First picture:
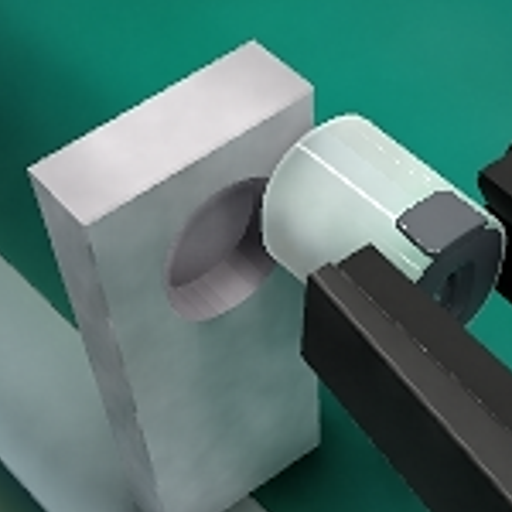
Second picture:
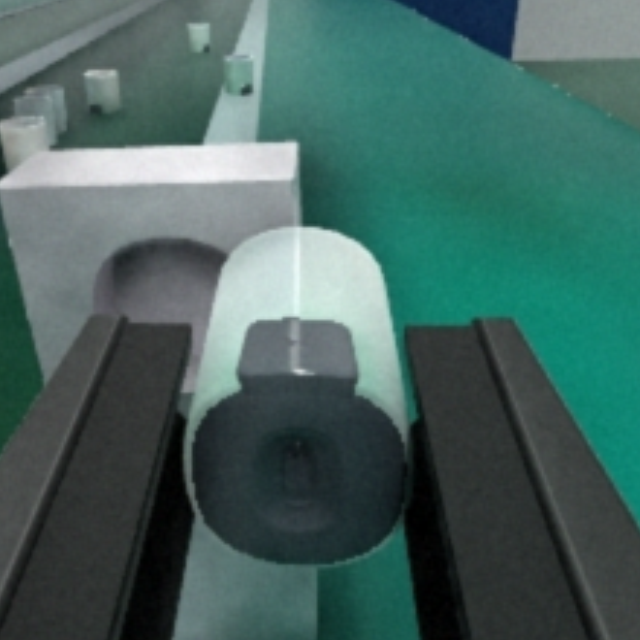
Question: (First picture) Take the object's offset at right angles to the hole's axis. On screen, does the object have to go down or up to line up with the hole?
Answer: Down
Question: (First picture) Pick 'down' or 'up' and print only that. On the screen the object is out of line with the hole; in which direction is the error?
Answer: up
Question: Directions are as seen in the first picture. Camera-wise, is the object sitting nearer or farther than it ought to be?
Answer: farther
